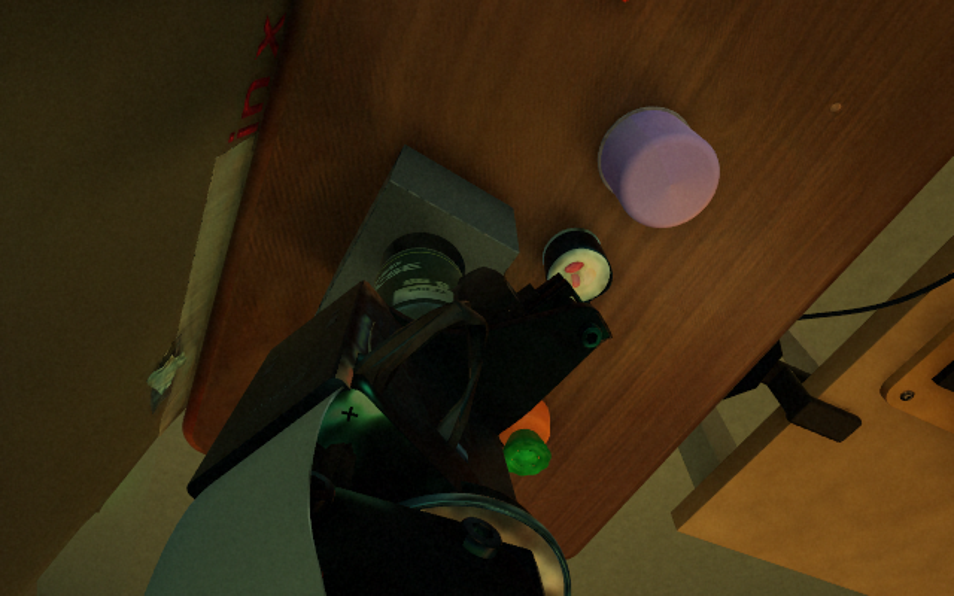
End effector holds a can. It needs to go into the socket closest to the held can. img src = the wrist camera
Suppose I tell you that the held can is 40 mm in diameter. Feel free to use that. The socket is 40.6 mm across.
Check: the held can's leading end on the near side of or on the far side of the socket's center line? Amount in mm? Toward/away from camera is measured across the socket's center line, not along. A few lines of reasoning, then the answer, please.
Leading end at (419, 292), socket at (422, 271)
Gap along the axis ≈ 22.6 mm
Pushed straight in, it lands at (424, 267)
Its miss has a component of 3.9 px to the near side
Scale that way ≈ 1.85 px/mm
Offset = 3.9 / 1.85 = 2.1 mm
Answer: 2.1 mm to the near side
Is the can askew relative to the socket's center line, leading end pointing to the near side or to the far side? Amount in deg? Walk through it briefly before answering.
If it were straight, the can would be seen about 31° from end-on
It's seen about 17° from end-on
Its tail end leans 31 - 17 = 14° to the near side, so its leading end points to the far side
Answer: 14 deg to the far side
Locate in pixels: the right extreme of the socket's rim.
(464, 279)
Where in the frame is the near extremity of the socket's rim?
(430, 233)
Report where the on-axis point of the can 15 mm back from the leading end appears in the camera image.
(420, 302)
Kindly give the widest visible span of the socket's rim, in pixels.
86
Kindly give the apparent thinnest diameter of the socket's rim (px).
74
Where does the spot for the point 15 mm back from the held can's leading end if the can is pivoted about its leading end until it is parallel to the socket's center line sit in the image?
(416, 310)
